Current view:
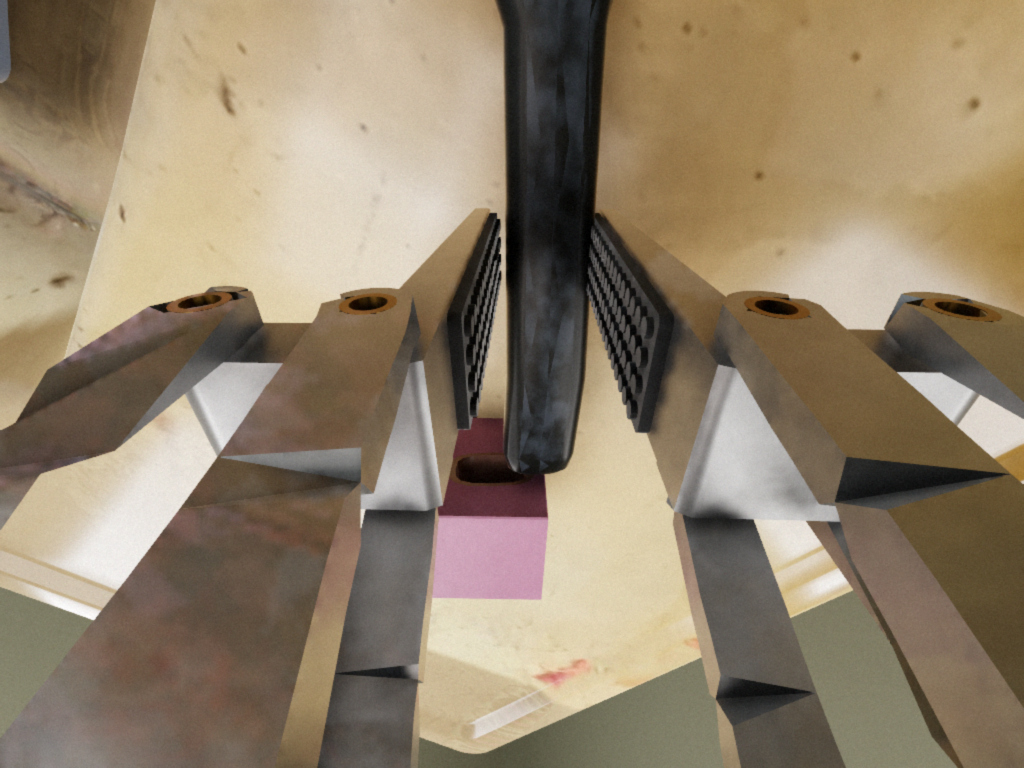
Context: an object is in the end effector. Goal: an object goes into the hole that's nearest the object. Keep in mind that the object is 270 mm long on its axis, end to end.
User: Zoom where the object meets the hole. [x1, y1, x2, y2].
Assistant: [330, 190, 690, 550]
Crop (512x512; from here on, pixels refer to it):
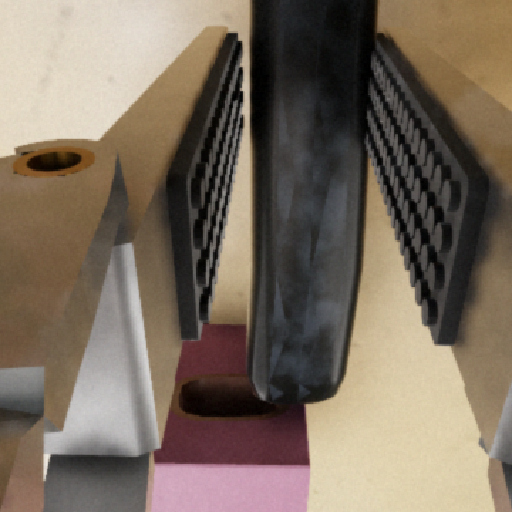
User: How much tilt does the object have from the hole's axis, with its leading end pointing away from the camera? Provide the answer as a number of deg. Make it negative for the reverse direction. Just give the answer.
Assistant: -1
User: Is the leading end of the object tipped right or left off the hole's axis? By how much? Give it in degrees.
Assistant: 1 degree right
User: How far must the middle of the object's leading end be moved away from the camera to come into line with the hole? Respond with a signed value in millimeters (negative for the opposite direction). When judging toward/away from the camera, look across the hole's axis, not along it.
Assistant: 0.5
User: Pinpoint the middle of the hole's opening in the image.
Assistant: (229, 396)
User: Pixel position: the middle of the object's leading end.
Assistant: (294, 394)
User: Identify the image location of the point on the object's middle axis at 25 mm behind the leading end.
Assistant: (297, 317)
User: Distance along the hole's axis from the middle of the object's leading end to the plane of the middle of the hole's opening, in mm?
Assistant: 1.6 mm
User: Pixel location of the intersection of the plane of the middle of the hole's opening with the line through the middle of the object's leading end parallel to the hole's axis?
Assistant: (294, 399)
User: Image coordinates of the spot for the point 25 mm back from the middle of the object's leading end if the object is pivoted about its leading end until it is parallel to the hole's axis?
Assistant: (299, 318)
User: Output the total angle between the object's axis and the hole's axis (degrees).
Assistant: 1
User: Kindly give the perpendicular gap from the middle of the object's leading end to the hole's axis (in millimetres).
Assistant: 17.4
